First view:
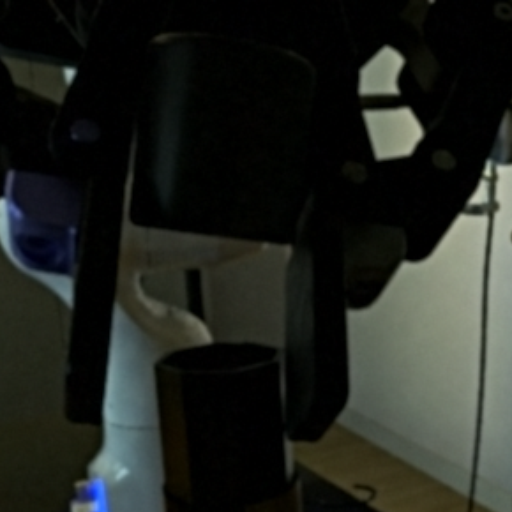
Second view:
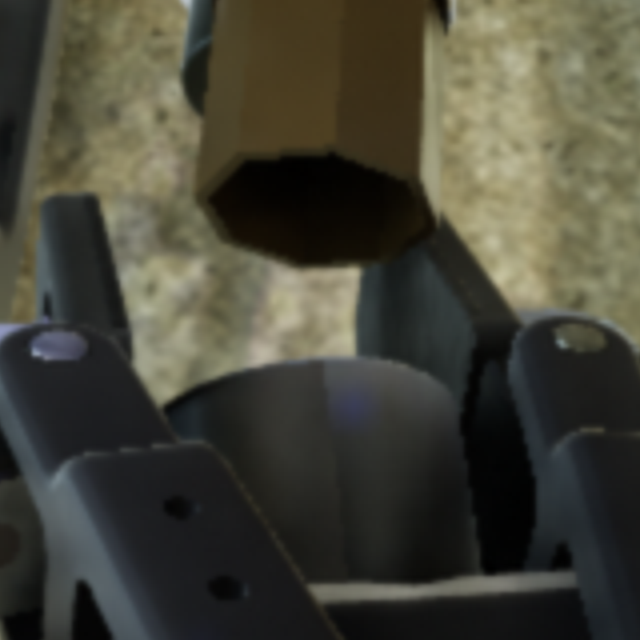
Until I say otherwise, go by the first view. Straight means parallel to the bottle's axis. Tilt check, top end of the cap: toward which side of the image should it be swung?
Left
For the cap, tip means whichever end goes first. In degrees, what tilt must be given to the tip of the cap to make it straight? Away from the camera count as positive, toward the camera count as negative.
+5°
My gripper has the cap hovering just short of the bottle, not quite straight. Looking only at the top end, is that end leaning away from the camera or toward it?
Away from the camera.
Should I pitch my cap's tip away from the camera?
Yes.
